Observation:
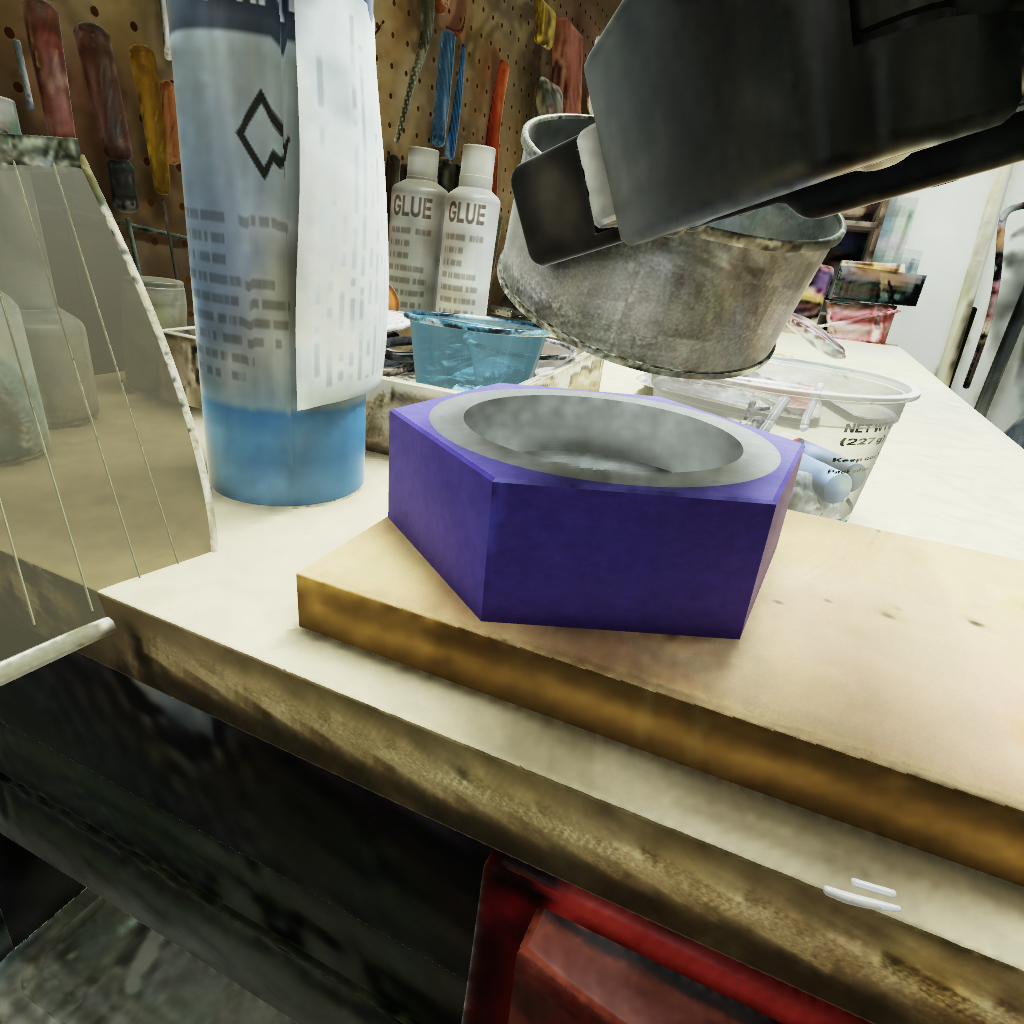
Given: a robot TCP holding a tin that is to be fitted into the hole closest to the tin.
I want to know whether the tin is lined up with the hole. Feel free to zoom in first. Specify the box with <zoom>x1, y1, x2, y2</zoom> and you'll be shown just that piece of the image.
<zoom>250, 100, 830, 680</zoom>
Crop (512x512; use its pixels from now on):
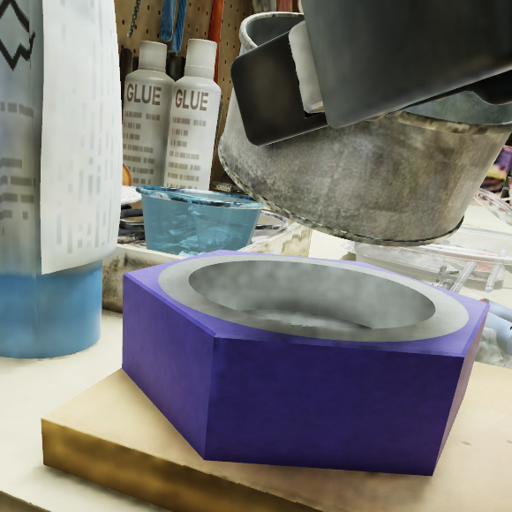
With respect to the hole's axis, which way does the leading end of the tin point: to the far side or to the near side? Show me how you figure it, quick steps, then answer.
If it were straight, the tin would be seen about 87° from end-on
It's seen about 68° from end-on
Its rear end leans 87 - 68 = 19° to the near side, so its leading end points to the far side
Answer: Far side
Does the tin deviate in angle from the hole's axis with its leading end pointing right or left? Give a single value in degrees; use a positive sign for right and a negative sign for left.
-11
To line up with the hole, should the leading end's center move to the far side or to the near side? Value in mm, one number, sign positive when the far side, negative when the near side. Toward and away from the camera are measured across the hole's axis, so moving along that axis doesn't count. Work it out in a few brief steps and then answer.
Leading end at (340, 176), hole at (309, 288)
Gap along the axis ≈ 37.9 mm
Pushed straight in, it lands at (323, 286)
Its miss has a component of 3.3 px to the far side
Scale that way ≈ 0.67 px/mm
Offset = 3.3 / 0.67 = 4.9 mm
Answer: -4.9
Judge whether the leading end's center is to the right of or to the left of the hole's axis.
Right
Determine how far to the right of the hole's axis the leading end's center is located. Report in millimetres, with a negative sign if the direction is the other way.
4.7
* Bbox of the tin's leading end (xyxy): [217, 121, 460, 248]
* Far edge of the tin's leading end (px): (353, 135)
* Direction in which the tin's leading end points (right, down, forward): [-0.21, 0.70, 0.68]
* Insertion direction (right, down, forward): [-0.09, 0.92, 0.38]
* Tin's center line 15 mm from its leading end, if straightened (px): (348, 127)
